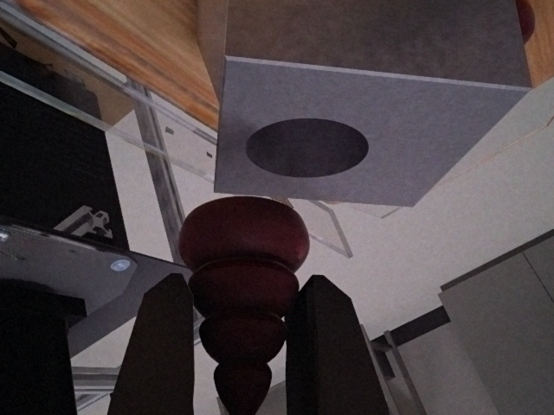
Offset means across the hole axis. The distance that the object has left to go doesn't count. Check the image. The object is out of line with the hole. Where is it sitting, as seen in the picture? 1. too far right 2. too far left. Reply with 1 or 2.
2
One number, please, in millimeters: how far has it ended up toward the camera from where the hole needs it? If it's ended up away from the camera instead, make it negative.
+7.4 mm
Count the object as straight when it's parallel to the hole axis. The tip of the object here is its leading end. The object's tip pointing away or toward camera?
away
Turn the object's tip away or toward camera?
toward
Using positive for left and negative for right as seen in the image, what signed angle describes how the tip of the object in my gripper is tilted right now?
2°
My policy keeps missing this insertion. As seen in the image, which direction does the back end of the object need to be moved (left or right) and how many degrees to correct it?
Left, 2 degrees
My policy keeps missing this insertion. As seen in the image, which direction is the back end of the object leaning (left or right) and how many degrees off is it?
Right, 2 degrees
